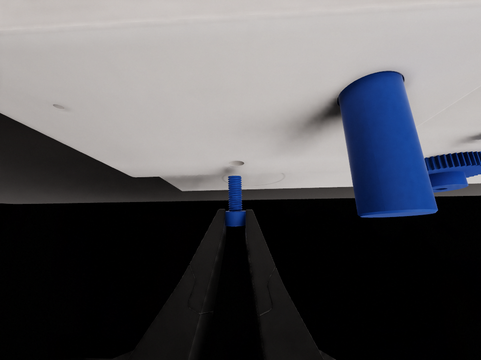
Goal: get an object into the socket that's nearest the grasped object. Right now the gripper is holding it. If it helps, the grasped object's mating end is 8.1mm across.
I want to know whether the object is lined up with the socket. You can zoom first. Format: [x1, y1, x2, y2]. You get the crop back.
[200, 130, 300, 230]
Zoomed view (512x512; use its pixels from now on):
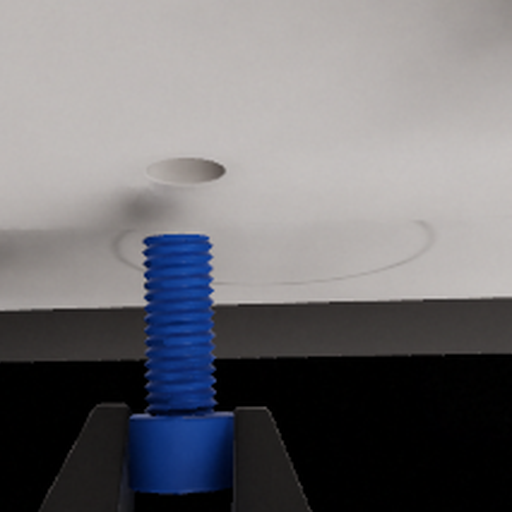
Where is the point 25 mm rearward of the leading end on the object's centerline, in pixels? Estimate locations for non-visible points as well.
(181, 456)
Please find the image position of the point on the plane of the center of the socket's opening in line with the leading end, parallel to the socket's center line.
(177, 181)
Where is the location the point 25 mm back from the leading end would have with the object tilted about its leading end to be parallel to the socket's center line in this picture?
(179, 457)
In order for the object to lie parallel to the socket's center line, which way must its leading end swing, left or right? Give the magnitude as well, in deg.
right, 1 deg
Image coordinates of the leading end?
(177, 238)
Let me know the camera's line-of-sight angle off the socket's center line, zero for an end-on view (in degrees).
70 deg
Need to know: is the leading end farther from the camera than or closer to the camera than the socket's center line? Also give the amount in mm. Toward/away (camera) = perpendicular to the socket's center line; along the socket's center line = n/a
farther, 2.9 mm
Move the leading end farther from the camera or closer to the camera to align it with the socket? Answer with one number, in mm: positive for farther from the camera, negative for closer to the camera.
-2.9
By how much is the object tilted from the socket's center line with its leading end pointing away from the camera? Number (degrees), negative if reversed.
-9
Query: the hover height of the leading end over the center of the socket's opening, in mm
7.0 mm
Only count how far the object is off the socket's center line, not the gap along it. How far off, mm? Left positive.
0.9 mm
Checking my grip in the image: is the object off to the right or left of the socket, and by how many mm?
Left, 0.9 mm
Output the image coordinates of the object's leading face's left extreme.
(141, 239)
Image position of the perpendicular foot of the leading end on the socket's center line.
(185, 231)
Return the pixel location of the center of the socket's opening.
(185, 172)
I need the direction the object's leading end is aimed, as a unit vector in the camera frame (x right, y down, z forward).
[-0.02, -0.99, 0.10]
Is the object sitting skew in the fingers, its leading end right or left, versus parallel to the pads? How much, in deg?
left, 2 deg
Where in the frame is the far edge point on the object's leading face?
(177, 242)
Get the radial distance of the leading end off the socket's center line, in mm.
3.1 mm
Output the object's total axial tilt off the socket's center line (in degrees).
9 deg
